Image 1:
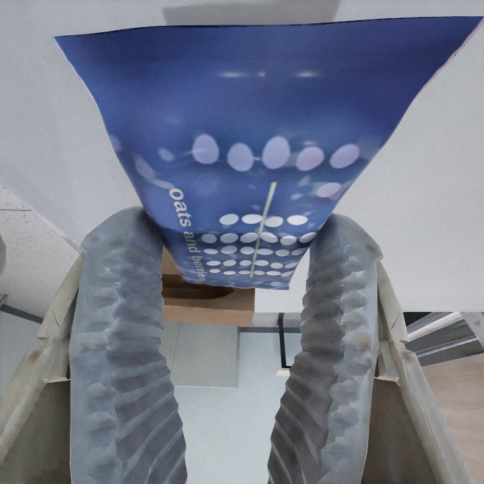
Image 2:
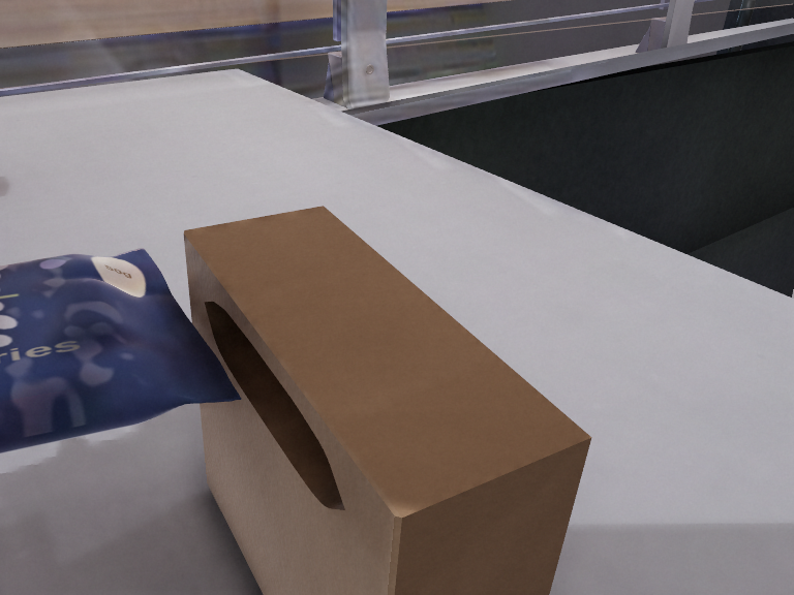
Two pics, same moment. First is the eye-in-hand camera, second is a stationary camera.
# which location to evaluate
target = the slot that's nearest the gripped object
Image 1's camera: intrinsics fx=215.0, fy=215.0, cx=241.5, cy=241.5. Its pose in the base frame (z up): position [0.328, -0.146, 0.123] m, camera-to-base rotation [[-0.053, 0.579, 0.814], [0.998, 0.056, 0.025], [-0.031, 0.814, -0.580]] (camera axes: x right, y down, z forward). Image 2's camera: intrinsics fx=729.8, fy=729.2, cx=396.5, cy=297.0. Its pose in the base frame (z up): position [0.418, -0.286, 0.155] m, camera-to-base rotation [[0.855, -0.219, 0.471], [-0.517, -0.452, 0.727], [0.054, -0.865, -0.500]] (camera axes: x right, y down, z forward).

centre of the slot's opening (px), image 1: (181, 286)
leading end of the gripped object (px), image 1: (235, 286)
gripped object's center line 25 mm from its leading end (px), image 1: (236, 270)
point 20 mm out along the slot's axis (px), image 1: (175, 271)
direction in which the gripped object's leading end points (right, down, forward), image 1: [-0.04, 0.51, 0.86]
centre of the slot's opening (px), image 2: (262, 390)
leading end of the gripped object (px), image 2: (188, 312)
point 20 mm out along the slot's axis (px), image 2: (157, 421)
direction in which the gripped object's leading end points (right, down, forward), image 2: [0.84, -0.15, 0.52]
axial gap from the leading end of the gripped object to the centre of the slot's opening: 3.7 mm
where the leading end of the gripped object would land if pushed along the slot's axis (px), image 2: (204, 309)
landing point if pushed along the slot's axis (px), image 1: (235, 288)
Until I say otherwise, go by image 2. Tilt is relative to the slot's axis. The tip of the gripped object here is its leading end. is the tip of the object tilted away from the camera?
yes
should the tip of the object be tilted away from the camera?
no
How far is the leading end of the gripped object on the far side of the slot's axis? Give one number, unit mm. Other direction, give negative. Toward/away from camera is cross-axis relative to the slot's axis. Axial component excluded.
28.2
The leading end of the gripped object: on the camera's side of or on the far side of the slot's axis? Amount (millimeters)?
28.2 mm to the far side
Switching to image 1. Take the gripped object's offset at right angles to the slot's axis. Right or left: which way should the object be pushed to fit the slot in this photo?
It should be pushed to the left.
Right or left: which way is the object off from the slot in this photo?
It's off to the right.
